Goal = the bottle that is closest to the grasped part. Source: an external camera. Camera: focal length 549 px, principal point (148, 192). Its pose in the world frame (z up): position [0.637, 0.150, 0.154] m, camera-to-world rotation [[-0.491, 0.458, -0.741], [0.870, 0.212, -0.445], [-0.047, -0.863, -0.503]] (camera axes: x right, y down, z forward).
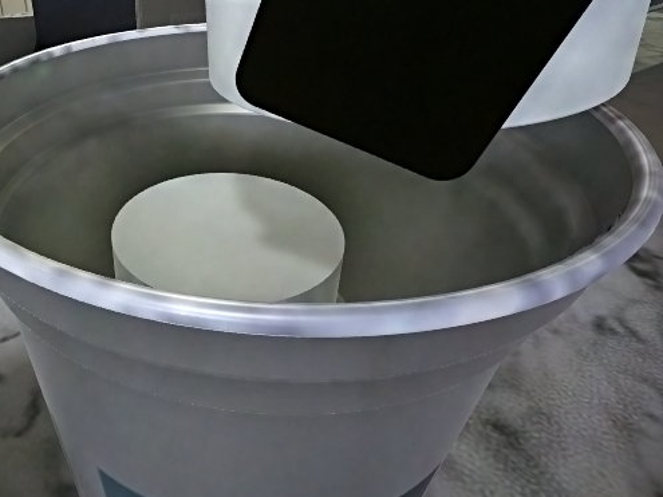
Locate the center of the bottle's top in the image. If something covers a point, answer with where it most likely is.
(225, 226)
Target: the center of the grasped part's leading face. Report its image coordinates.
(392, 64)
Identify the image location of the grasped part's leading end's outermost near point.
(418, 138)
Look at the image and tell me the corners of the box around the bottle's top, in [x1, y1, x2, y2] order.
[111, 172, 345, 303]
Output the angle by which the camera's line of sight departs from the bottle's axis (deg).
56°
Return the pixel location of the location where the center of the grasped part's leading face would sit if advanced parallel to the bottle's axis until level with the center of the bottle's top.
(356, 264)
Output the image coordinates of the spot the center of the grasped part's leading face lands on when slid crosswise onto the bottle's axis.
(230, 46)
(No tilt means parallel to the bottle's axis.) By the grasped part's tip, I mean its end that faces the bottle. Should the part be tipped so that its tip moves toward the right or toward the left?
Its tip should move toward the left.
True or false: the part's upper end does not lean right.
true
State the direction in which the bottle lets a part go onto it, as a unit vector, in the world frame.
[0.00, 0.00, -1.00]
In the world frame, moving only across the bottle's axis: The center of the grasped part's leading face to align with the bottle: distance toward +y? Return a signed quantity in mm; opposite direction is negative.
-23
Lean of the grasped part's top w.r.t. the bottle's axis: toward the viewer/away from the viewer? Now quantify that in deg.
Away, 1°
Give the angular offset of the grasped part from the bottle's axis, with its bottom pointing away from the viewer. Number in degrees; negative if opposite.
-1
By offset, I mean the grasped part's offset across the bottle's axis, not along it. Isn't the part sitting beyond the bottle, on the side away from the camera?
No
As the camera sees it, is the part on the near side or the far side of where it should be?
the near side
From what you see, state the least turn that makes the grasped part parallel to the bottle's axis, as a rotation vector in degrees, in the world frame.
[-4, 0, 0]
